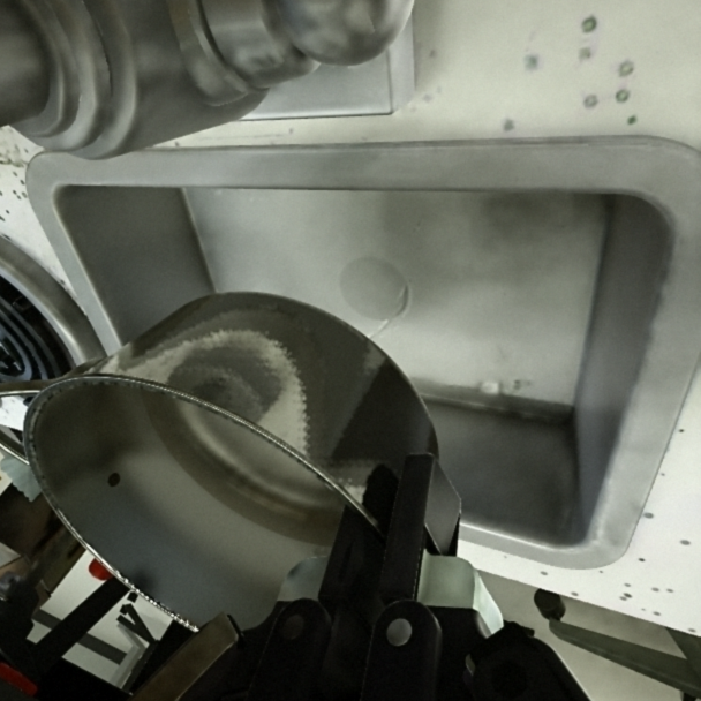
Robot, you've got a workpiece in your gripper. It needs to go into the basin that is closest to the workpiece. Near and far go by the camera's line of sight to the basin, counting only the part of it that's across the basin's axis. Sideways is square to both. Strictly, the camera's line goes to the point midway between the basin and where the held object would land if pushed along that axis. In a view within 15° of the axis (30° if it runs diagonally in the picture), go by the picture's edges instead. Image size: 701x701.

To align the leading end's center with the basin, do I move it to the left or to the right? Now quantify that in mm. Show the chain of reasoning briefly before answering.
Leading end at (293, 414), basin at (316, 372)
Gap along the axis ≈ 24.0 mm
Pushed straight in, it lands at (318, 374)
Its miss has a component of 2.9 px to the right
Scale that way ≈ 2.38 px/mm
Offset = 2.9 / 2.38 = 1.2 mm
So: Left, 1.2 mm
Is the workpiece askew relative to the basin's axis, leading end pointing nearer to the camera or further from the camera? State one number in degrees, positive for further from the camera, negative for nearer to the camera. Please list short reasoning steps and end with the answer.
Leading end at (293, 414)
50 mm back along its center line: (224, 520)
If it were straight, that would be at (222, 524)
The difference has a component of 4.2 px nearer to the camera
At about 1.29 px/mm, that's 4.2 / 1.29 = 3.3 mm
Its rear end leans asin(3.3 / 50) = 4° that way, so its leading end points further from the camera
So: 4
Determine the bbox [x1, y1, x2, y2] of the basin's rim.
[40, 183, 692, 558]
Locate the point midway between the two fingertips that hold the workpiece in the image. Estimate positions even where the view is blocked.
(409, 483)
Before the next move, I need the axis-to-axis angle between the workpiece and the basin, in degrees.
4°
